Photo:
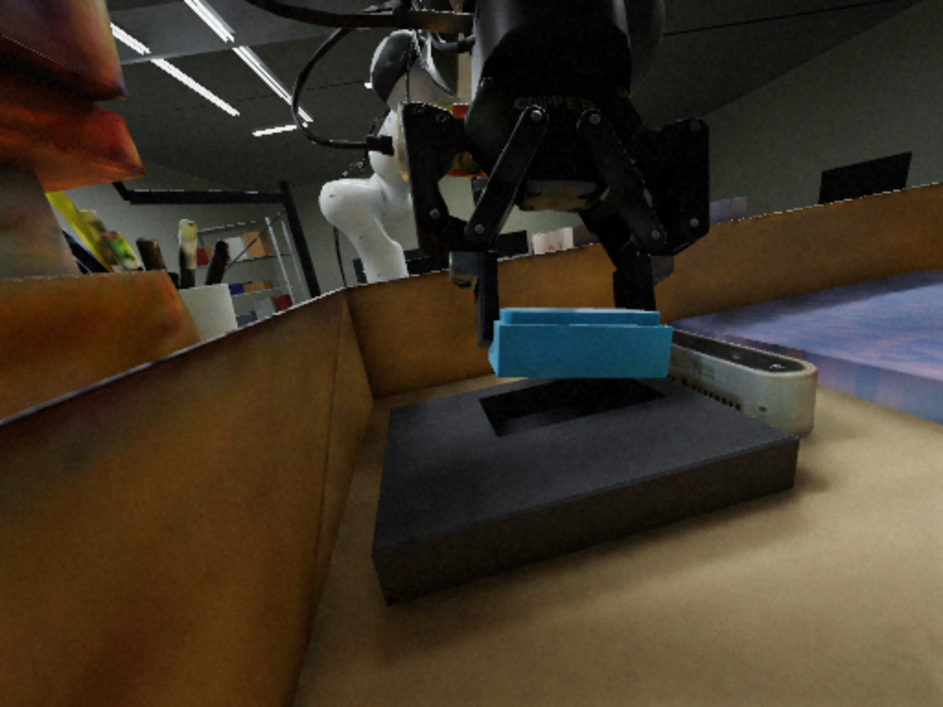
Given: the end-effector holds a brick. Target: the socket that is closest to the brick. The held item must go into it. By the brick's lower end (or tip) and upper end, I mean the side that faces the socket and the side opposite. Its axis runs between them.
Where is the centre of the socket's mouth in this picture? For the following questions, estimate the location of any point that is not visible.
[564, 397]
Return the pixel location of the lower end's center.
[569, 368]
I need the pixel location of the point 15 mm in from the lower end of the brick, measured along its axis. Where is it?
[571, 332]
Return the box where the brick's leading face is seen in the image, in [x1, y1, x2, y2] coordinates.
[488, 359, 667, 378]
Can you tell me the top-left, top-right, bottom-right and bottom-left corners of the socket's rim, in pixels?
[478, 398], [613, 368], [667, 396], [497, 437]
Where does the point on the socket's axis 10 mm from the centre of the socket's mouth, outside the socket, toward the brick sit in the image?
[562, 376]
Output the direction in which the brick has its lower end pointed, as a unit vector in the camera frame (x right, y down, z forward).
[-0.01, 0.98, 0.19]
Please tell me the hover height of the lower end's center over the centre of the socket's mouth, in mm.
13
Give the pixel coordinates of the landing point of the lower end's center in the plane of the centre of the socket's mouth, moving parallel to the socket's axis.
[571, 397]
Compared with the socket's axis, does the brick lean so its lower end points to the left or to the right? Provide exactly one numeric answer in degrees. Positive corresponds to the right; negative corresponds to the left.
-8.5
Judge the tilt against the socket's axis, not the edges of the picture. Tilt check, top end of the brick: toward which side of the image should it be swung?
Left
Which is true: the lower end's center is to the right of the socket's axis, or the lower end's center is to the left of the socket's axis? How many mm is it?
3 mm right
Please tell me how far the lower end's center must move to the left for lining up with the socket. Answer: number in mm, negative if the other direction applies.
3
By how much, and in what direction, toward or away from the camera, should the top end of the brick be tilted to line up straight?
8.5° toward the camera
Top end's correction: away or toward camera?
toward
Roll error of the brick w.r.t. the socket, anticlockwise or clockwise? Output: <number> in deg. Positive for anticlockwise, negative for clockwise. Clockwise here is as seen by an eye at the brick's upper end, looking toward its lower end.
-6.6
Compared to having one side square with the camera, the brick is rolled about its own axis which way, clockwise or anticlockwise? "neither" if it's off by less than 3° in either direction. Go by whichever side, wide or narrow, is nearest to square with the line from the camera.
Anticlockwise
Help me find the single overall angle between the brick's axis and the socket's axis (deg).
11.9
